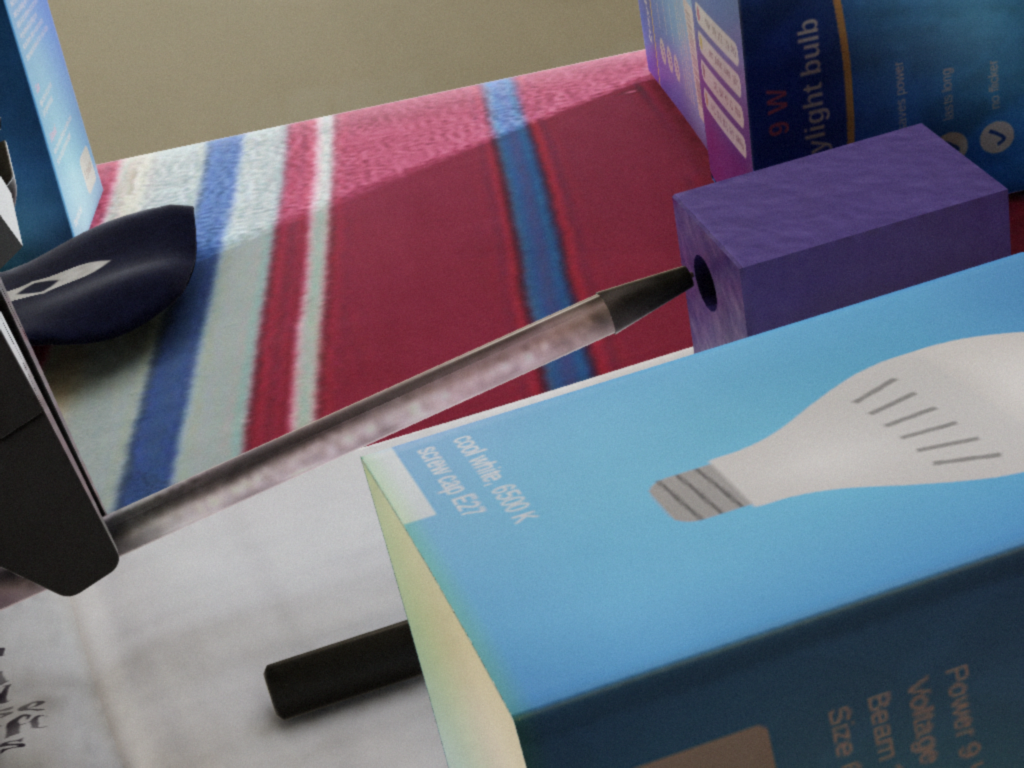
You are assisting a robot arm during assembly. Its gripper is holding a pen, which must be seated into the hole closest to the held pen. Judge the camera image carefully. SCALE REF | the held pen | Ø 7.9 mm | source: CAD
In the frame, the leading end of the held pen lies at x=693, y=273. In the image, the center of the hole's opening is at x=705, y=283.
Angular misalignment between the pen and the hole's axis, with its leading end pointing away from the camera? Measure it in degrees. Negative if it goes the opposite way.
-3

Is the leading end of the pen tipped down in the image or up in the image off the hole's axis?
Up

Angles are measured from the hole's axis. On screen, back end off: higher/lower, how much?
Lower, 8°

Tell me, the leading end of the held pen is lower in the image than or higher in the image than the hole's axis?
Higher

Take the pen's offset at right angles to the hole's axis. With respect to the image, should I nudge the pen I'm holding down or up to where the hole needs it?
down

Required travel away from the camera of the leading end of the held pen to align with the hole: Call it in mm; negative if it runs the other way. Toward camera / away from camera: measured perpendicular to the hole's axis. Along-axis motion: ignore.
3

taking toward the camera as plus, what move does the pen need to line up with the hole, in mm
-3 mm

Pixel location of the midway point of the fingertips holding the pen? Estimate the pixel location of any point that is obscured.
x=86, y=565

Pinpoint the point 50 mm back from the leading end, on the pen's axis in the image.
x=432, y=392

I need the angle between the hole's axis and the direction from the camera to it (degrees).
75 deg

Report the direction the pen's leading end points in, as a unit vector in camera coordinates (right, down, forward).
[0.90, -0.41, 0.12]

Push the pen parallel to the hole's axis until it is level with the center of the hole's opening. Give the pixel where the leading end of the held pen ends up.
x=706, y=269
